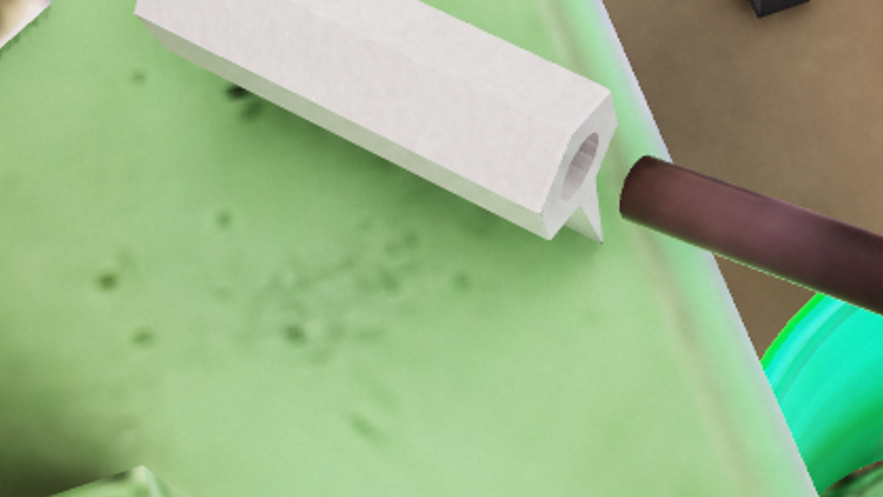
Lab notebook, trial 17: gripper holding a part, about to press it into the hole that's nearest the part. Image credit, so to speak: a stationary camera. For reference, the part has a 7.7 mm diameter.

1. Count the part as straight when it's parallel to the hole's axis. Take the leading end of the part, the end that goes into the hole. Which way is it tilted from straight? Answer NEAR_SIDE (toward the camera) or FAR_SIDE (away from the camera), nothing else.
FAR_SIDE

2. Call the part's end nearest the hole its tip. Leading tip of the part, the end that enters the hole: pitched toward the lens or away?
Away

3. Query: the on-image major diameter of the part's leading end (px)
69

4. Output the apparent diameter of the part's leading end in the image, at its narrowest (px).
30

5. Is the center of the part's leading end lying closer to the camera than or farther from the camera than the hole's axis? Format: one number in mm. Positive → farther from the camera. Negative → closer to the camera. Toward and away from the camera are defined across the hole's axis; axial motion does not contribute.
-2.2

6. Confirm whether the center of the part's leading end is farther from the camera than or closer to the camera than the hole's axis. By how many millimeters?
2.2 mm closer

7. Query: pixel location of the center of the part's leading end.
(637, 188)

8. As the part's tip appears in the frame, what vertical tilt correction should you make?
Tip tilted up

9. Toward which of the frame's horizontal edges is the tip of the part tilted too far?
Toward the bottom edge

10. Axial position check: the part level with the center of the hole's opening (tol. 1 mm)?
No

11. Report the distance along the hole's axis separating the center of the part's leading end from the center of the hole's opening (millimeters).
7.5

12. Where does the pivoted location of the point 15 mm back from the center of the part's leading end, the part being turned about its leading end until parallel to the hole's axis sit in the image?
(761, 247)

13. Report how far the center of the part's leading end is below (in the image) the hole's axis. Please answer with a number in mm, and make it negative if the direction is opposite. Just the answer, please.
-0.6

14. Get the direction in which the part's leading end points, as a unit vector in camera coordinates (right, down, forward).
[-0.83, -0.30, 0.46]

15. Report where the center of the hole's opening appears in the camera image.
(580, 166)

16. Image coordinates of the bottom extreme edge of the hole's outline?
(563, 201)

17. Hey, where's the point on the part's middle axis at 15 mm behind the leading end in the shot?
(760, 232)

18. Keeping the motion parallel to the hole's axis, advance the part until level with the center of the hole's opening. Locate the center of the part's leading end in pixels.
(578, 159)
